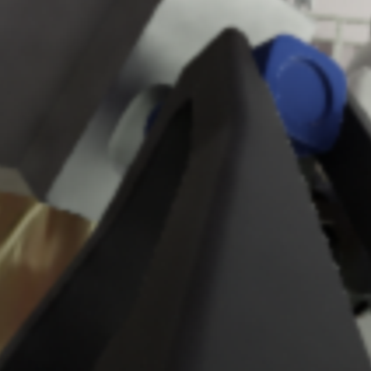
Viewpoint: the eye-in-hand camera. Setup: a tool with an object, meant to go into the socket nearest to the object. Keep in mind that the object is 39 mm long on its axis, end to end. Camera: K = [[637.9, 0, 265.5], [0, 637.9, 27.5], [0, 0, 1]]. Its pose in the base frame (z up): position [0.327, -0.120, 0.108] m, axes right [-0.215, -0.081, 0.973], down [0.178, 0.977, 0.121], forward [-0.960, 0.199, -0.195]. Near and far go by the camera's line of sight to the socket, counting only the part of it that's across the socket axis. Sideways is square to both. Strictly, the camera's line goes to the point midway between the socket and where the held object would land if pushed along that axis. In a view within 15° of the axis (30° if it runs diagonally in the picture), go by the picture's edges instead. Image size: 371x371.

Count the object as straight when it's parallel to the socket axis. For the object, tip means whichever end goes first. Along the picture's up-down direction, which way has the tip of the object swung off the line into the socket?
Downward

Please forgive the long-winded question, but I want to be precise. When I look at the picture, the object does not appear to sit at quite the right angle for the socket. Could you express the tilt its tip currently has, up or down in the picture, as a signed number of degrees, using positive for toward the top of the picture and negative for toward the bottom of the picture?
-25°

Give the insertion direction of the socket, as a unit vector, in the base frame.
[-0.68, 0.00, -0.73]

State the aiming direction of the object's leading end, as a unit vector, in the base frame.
[-0.54, 0.49, -0.68]

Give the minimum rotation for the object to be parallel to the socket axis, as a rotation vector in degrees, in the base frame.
[-22, 4, 20]

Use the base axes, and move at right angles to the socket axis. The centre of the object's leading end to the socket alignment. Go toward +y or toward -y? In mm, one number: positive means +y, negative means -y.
2.9
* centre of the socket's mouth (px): (162, 138)
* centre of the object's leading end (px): (180, 136)
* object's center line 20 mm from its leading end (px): (235, 116)
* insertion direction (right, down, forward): [-0.57, -0.21, 0.80]
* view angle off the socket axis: 34°
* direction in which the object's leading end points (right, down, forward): [-0.58, 0.30, 0.75]
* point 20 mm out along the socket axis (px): (210, 176)
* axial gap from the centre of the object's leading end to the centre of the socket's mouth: 7.2 mm
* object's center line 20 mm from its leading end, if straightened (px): (233, 176)
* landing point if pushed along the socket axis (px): (164, 124)
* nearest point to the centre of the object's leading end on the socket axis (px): (178, 150)
